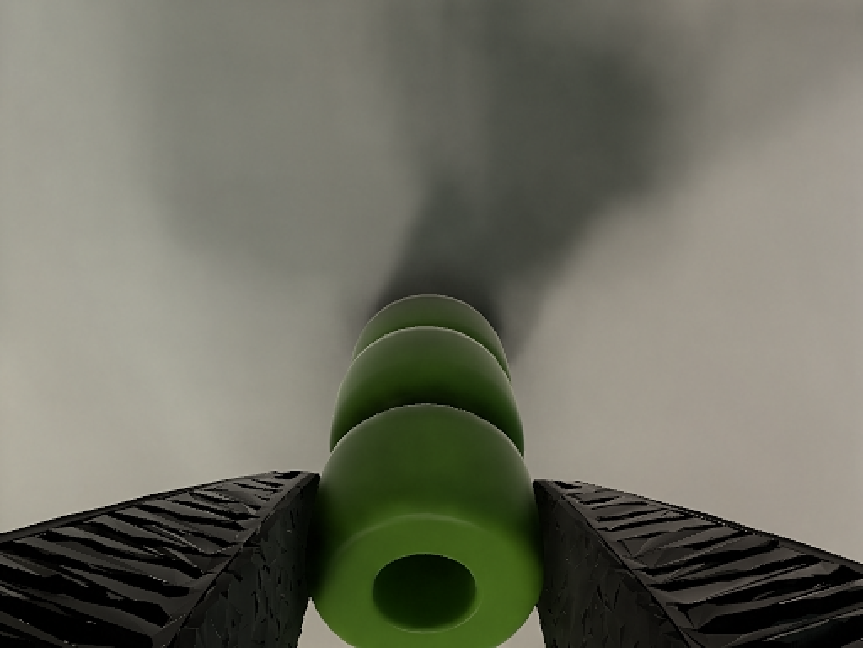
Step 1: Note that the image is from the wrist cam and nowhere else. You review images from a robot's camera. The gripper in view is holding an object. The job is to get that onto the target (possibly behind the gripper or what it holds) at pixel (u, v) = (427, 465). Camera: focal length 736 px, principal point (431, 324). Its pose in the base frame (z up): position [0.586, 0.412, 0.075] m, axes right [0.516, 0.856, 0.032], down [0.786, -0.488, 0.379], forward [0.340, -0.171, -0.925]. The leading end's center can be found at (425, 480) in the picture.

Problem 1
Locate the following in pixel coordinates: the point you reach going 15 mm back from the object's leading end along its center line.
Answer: (424, 565)
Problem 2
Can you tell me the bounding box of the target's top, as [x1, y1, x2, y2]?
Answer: [334, 382, 521, 541]
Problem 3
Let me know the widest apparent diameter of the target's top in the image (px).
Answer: 188 px
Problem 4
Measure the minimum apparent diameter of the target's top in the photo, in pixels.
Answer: 159 px
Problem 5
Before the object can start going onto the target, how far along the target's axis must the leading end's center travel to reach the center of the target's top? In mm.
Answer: 2.6 mm
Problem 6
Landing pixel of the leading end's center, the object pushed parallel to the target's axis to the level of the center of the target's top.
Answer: (425, 469)
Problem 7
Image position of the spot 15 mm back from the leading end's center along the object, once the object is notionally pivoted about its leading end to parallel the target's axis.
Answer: (428, 554)
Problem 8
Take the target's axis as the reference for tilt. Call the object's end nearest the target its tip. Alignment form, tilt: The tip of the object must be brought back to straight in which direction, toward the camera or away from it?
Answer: The tip must be brought back 6° away from the camera.
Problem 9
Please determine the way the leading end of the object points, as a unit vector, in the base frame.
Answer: [-0.08, 0.08, -0.99]
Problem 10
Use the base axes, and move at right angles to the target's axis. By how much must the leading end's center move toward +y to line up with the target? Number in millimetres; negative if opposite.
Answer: 0.6
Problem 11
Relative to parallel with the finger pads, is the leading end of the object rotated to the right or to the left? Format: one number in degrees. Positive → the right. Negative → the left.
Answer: 0
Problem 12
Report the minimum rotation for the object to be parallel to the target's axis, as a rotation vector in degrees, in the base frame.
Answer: [-5, -4, 0]
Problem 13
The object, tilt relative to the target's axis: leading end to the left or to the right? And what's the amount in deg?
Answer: right, 2 degrees
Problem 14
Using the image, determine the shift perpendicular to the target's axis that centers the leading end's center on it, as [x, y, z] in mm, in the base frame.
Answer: [-0.3, 0.6, 0.0]
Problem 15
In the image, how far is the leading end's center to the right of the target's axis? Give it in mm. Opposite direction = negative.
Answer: -0.4
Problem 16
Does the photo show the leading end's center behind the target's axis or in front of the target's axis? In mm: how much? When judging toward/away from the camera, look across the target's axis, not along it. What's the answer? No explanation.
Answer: behind, 0.6 mm
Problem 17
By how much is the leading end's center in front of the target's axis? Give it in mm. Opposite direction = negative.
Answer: -0.6
